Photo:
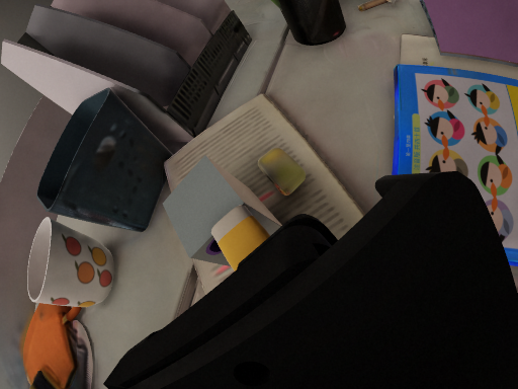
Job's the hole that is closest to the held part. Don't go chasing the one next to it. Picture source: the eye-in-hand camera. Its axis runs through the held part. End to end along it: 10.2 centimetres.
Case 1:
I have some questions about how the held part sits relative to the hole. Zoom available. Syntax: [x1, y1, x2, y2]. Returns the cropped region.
[140, 110, 300, 270]
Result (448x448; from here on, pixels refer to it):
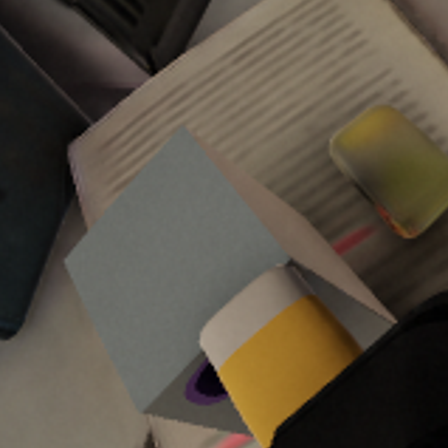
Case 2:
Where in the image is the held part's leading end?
(244, 301)
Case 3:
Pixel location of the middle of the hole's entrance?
(251, 349)
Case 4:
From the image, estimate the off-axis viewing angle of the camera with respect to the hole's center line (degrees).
58.7°
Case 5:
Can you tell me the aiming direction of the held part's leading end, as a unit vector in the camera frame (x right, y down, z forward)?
[-0.57, -0.71, 0.40]
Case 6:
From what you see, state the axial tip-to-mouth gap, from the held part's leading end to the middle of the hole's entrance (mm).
1.4 mm
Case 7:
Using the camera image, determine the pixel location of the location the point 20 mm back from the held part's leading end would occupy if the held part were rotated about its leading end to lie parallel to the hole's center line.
(294, 370)
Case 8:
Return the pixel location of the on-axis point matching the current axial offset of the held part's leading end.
(254, 353)
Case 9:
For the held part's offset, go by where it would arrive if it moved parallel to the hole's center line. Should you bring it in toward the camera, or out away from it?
Out away from it
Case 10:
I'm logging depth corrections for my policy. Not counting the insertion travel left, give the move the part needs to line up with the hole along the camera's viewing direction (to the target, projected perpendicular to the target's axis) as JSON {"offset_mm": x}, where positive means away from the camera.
{"offset_mm": 19.7}
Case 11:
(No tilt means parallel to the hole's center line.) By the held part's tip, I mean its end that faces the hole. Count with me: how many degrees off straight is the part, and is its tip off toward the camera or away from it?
11.2 degrees, toward the camera.
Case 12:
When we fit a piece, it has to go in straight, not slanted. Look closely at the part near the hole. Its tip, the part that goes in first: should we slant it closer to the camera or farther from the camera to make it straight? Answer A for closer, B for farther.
B
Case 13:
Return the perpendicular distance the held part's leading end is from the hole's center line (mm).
20.3 mm
